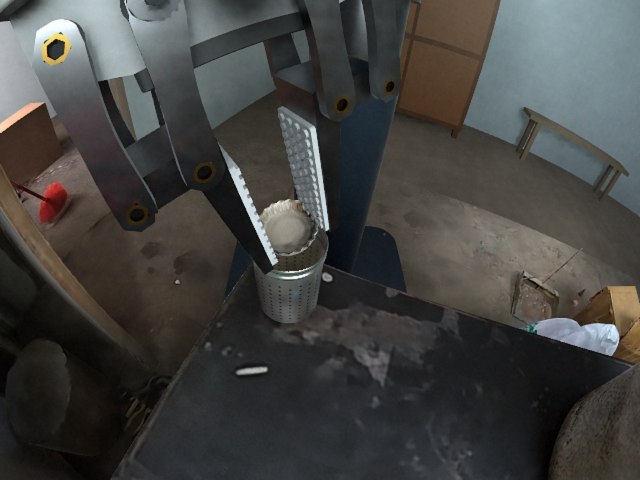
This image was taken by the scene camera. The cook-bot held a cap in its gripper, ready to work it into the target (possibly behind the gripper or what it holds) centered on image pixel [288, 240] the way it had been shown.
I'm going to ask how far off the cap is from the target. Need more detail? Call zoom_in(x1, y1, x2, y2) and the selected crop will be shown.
zoom_in(220, 160, 370, 310)
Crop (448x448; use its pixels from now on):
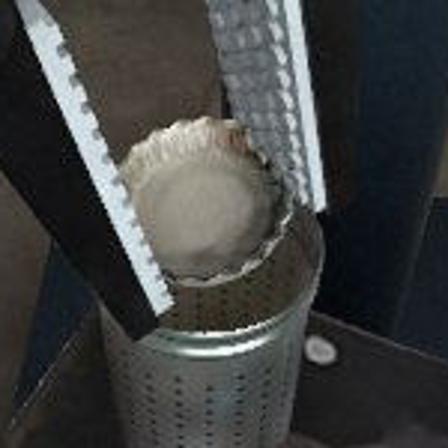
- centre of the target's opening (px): [204, 239]
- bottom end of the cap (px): [205, 215]
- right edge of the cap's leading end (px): [288, 209]
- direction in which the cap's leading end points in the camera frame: [0.06, 0.51, 0.86]
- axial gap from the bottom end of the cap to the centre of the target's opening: 5.5 mm
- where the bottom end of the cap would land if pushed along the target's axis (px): [204, 240]

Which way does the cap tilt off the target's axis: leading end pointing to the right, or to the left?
right

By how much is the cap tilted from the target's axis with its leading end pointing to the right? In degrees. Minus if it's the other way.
9

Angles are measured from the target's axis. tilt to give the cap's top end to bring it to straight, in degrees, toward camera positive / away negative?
-11°
